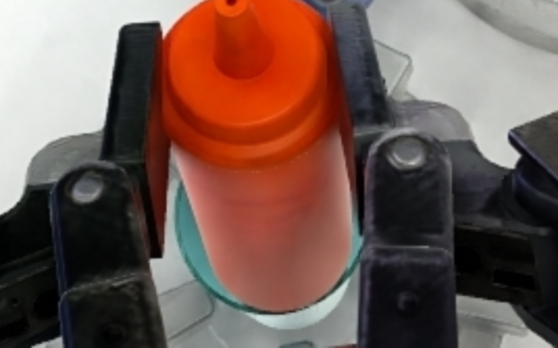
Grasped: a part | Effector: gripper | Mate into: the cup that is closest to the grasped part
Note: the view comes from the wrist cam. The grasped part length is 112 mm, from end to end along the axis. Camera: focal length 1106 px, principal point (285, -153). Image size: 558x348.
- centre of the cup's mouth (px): (272, 208)
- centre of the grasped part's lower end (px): (279, 237)
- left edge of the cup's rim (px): (178, 210)
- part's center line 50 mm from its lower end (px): (263, 152)
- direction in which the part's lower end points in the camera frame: [0.06, 0.62, 0.78]
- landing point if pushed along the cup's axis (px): (280, 239)
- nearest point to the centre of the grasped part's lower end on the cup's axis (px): (271, 205)

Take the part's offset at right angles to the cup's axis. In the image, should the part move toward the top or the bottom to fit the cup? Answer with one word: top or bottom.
top

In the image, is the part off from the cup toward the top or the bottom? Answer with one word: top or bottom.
bottom

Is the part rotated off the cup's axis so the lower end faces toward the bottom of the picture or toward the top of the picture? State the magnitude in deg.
down, 7°

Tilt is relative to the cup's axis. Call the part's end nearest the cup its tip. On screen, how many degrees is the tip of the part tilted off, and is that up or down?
7°, down
